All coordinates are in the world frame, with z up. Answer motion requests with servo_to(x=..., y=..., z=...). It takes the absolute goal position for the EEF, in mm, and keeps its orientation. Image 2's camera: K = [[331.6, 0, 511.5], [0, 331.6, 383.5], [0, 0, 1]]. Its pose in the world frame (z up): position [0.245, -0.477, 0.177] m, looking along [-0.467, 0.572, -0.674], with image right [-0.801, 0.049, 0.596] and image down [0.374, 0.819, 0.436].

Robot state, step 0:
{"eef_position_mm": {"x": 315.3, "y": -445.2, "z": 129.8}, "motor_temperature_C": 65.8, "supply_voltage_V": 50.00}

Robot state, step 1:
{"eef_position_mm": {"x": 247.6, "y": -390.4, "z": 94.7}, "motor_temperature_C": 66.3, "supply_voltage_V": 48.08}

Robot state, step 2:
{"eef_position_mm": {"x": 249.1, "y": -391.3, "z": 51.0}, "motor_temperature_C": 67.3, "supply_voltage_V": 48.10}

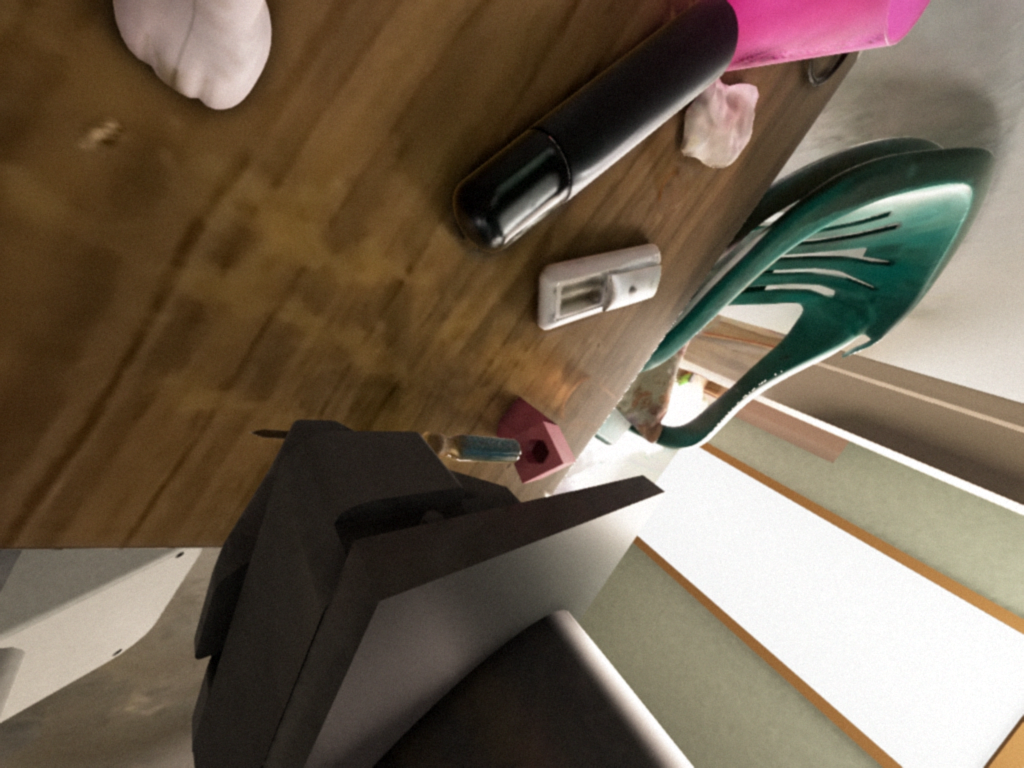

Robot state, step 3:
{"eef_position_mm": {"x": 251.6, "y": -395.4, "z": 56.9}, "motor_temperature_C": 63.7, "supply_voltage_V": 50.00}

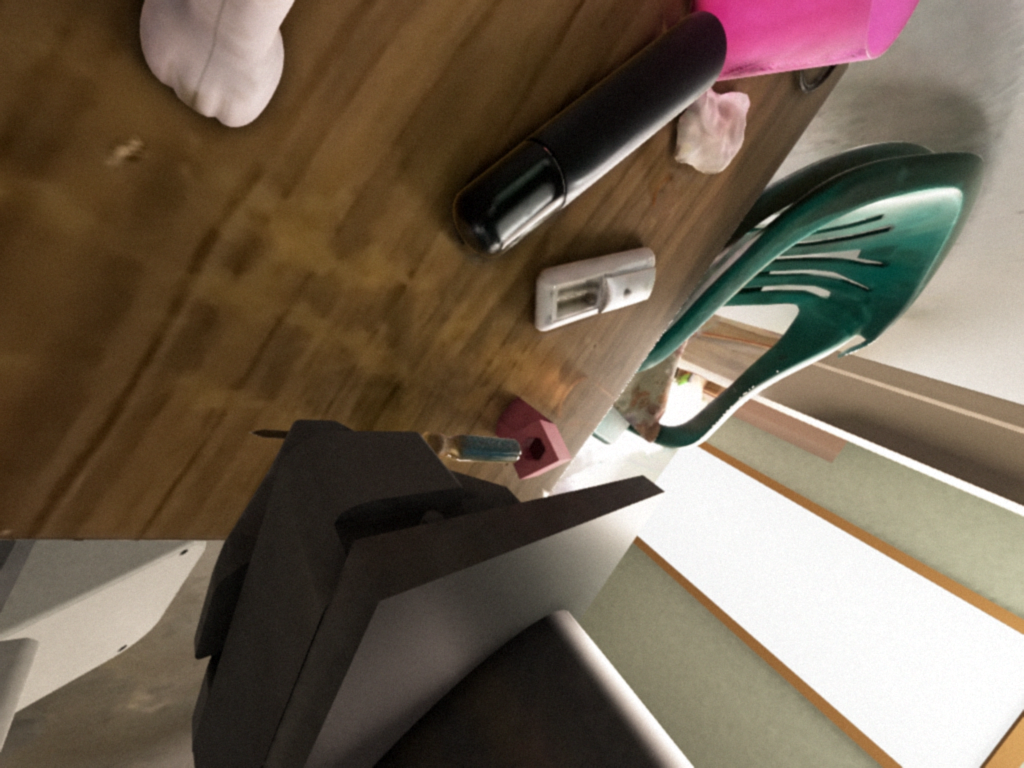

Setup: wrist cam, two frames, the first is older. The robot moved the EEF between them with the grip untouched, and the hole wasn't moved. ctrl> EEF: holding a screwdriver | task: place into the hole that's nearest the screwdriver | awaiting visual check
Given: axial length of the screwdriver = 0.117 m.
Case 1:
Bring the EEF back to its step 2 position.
servo_to(x=249.1, y=-391.3, z=51.0)
